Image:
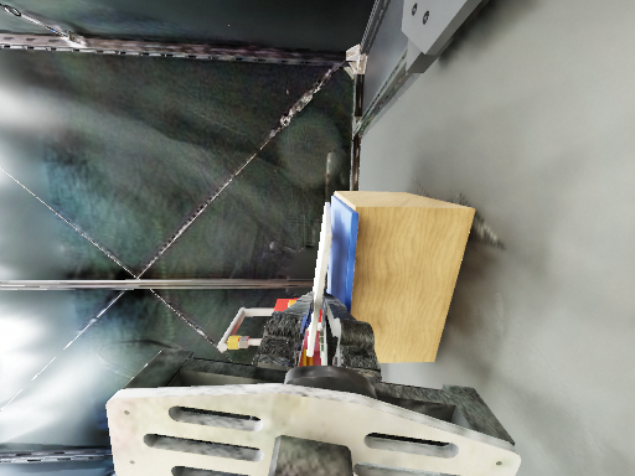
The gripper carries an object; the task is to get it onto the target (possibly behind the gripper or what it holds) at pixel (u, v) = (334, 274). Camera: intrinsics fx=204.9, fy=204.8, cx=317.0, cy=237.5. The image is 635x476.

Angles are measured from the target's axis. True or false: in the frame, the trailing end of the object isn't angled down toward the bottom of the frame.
True

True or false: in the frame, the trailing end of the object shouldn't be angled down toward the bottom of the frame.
False

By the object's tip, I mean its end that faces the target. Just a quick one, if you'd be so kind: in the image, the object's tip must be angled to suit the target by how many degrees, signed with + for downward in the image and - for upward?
-7°
